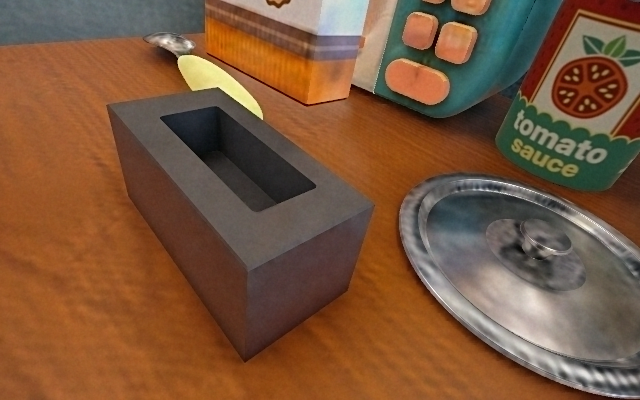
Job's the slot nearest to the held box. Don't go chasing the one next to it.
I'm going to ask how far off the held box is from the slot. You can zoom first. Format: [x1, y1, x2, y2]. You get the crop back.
[30, 0, 420, 390]
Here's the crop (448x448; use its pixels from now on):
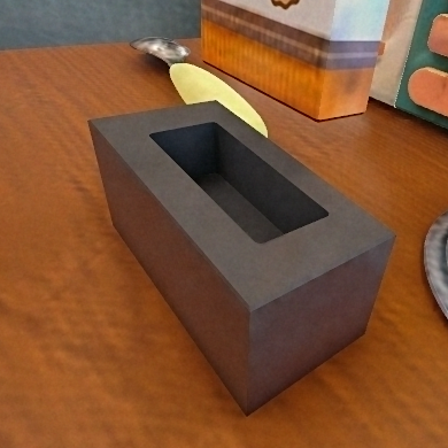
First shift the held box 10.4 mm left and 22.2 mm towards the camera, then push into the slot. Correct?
Not yet. Swing the held box's upper end 4.0° towards the camera, pivoting on its leading end. Roll it 2.8° clockwise, as seen from its upper end. Then make that move, and slide it straight in.
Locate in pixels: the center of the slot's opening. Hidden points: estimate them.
(232, 171)
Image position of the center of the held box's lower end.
(278, 87)
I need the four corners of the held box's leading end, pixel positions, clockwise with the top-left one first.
(200, 63), (250, 61), (366, 116), (317, 125)
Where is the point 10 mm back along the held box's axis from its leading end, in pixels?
(281, 47)
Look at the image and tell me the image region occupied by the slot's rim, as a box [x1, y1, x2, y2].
[147, 121, 331, 245]
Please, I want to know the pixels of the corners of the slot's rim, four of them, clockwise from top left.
(147, 134), (214, 121), (331, 214), (258, 245)
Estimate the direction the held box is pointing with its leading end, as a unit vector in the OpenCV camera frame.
[-0.17, 0.81, 0.56]
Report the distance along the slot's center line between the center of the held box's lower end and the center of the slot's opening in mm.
12.5 mm
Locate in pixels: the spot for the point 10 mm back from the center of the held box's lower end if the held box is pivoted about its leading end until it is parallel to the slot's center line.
(280, 47)
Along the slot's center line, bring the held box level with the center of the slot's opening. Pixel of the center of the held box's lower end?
(275, 131)
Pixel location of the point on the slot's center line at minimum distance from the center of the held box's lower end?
(231, 121)
